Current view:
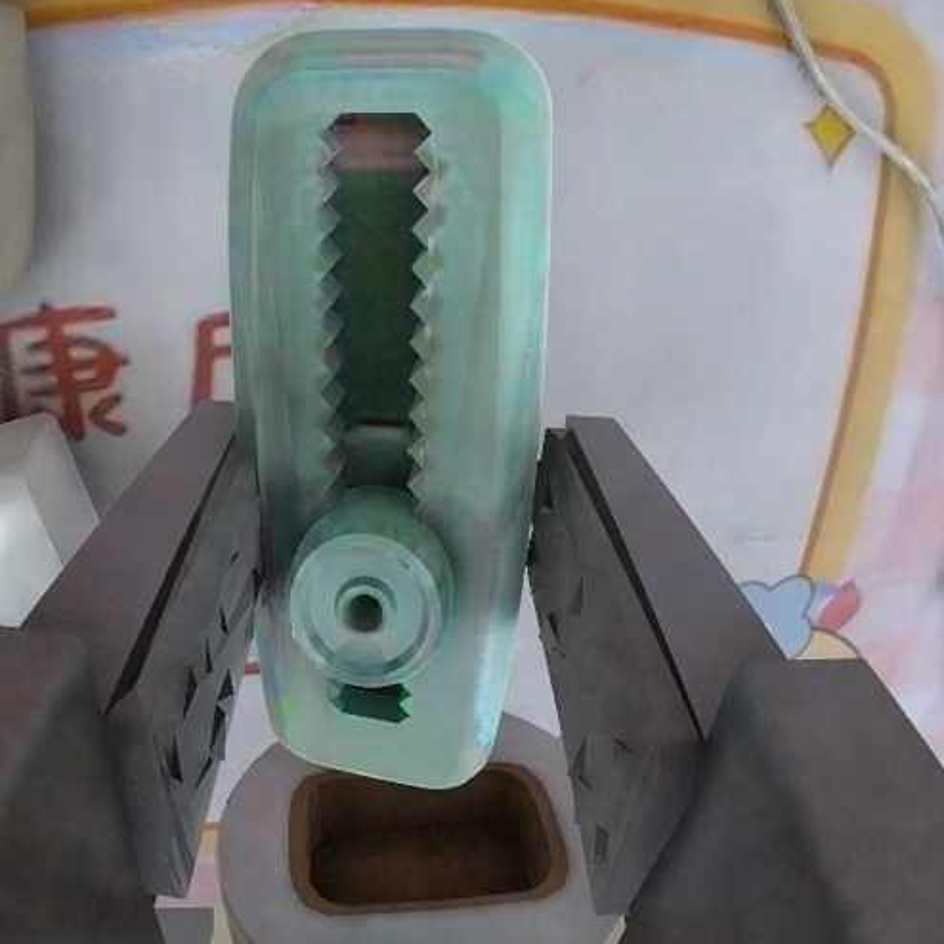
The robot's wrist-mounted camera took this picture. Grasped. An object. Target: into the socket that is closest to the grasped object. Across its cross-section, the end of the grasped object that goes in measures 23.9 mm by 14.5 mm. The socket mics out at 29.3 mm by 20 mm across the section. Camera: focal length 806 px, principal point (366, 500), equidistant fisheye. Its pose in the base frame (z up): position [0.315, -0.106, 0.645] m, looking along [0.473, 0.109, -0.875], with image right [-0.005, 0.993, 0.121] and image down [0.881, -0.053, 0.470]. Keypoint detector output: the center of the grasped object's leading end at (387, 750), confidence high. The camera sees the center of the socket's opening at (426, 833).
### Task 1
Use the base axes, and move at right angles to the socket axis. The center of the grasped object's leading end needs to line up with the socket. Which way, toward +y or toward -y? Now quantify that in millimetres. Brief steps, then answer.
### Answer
Move to the right ≈ 5.0 mm, along [0.00, 0.98, 0.20]
Move away from the viewer ≈ 0.4 mm, along [0.00, 0.20, -0.98]
y: 5.0 × 0.98 + 0.4 × 0.2 = 5.0 mm
Answer: 5.0 mm +y

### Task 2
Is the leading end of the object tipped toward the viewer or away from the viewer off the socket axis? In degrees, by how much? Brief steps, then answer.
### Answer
Leading end at (387, 750)
50 mm back along its center line: (395, 283)
If it were straight, that would be at (398, 281)
The difference has a component of 1.9 px toward the viewer
At about 2.86 px/mm, that's 1.9 / 2.86 = 0.7 mm
Its tail end leans asin(0.7 / 50) = 1° that way, so its leading end points away from the viewer
Answer: 1 degree away

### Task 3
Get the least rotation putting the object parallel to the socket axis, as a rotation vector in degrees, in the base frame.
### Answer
[0, -1, 0]

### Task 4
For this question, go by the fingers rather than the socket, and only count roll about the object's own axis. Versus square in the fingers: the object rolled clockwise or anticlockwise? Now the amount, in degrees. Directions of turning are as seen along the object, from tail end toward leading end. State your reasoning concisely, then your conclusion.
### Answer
Across its leading end, its midline runs from (308, 735) to (468, 763)
Square in the fingers, that would run from (305, 747) to (469, 751)
So it's rolled about 12° clockwise
Answer: 12 degrees clockwise

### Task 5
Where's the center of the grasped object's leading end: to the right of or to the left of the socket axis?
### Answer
left

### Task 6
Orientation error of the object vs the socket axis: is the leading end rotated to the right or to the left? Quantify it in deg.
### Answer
0 degrees

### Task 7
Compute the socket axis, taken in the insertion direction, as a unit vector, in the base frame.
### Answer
[1.00, 0.00, 0.00]

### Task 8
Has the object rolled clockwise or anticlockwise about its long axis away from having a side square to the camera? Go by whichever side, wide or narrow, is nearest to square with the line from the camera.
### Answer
clockwise

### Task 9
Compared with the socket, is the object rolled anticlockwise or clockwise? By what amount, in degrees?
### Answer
18 degrees clockwise

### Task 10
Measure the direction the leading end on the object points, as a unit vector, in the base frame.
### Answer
[1.00, 0.01, -0.01]
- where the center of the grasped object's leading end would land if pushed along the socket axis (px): (384, 833)
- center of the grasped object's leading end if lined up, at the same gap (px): (433, 749)
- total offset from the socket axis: 5.0 mm
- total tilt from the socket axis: 1 degree
